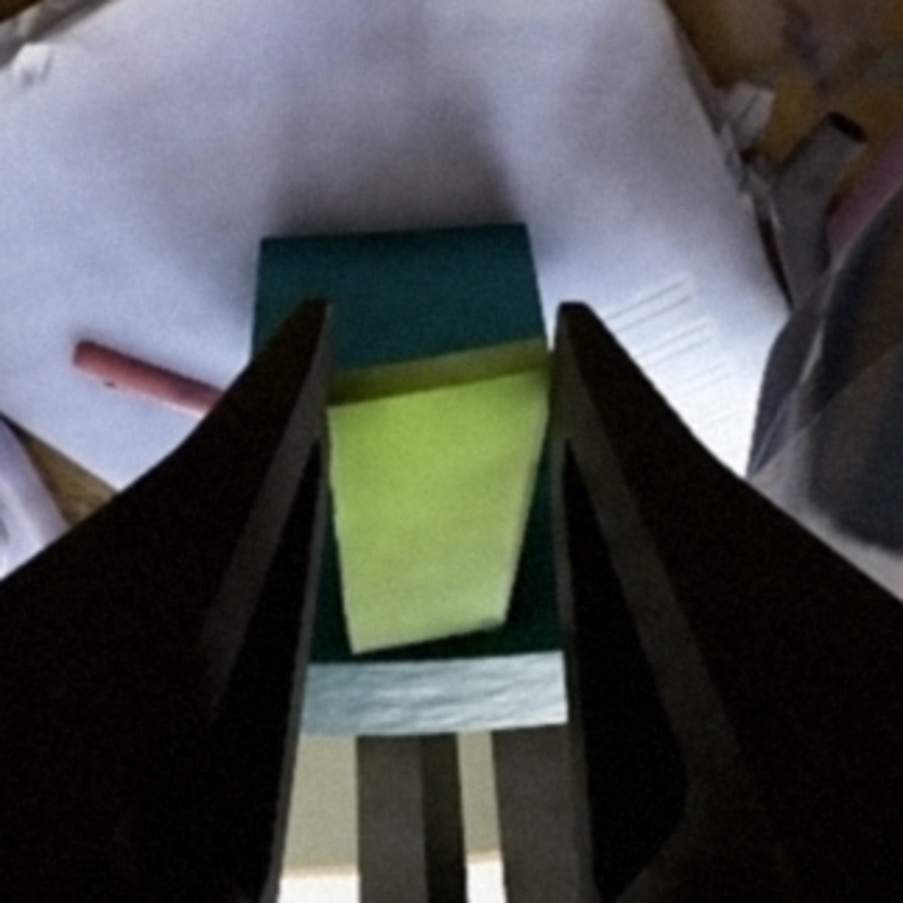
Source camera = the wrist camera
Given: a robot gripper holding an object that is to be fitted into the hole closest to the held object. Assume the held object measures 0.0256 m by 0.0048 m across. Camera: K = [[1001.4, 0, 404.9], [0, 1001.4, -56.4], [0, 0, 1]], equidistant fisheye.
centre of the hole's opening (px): (438, 607)
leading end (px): (425, 627)
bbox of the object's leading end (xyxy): [347, 600, 503, 653]
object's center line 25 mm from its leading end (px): (429, 567)
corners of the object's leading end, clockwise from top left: (347, 629), (496, 600), (503, 623), (352, 653)
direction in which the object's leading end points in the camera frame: [0.00, 0.87, 0.49]
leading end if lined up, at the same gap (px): (438, 605)
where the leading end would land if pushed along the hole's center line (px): (425, 629)
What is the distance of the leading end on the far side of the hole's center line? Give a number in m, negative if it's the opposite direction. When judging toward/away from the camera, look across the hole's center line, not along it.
-0.0043
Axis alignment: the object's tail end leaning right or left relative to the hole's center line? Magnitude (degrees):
right, 0.7°
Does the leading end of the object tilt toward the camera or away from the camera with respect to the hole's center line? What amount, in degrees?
toward, 1.0°
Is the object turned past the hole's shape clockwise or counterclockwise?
counterclockwise
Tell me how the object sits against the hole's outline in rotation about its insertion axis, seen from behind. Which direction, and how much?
Counterclockwise, 10.0 degrees
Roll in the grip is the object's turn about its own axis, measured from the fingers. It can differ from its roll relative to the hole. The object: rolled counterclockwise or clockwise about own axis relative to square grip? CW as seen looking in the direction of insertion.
counterclockwise
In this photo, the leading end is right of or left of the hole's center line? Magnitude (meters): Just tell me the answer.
left, 0.0020 m
